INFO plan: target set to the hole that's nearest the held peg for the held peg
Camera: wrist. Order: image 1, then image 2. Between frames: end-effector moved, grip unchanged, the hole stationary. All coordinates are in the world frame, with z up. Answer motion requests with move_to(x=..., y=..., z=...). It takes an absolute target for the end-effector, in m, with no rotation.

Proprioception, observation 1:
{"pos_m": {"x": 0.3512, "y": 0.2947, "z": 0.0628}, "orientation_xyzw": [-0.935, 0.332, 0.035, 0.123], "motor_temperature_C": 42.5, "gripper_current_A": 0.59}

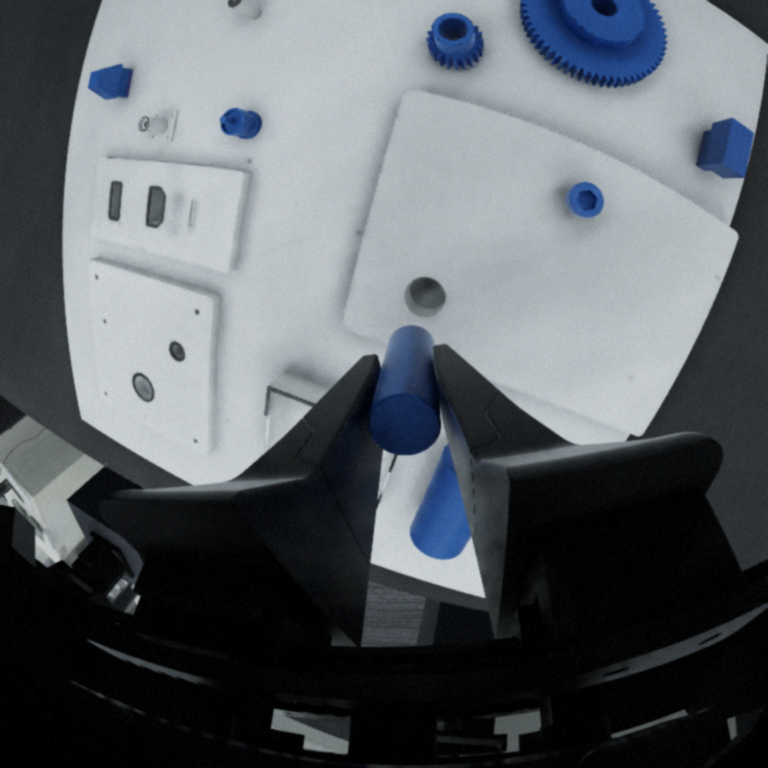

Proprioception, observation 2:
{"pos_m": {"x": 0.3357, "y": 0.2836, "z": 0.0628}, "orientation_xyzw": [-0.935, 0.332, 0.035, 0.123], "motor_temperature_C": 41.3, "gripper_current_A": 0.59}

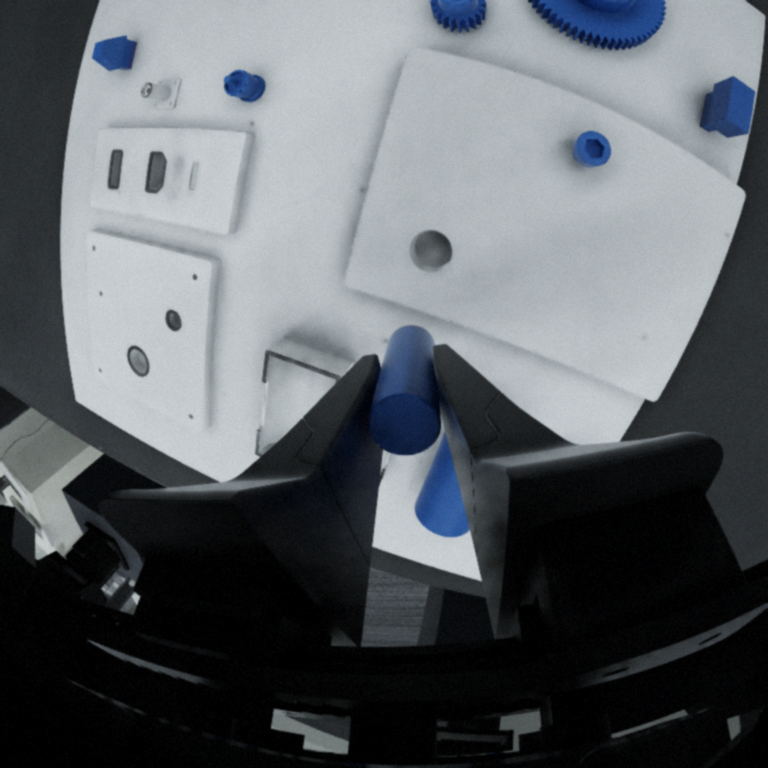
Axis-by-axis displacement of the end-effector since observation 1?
{"x": -0.0155, "y": -0.0111, "z": 0.0000}
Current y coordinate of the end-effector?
0.2836 m
